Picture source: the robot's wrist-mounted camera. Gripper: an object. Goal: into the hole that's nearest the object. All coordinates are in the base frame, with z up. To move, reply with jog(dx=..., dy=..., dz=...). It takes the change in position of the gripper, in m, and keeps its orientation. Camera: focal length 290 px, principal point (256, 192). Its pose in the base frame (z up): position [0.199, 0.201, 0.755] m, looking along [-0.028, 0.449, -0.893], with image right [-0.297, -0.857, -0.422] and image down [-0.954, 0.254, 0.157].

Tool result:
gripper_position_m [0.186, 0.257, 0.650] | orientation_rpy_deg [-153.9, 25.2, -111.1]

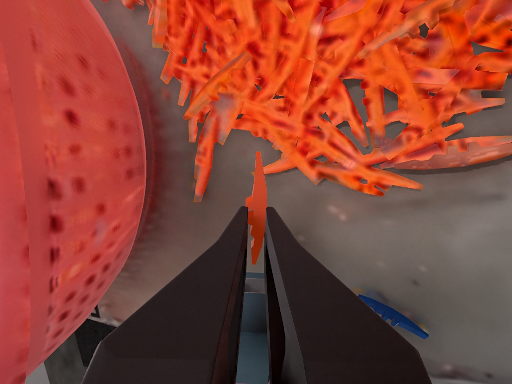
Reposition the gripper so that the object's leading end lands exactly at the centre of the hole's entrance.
jog(dx=-0.014, dy=0.009, dz=-0.008)
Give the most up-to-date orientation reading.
[-153.9, 25.2, -111.1]
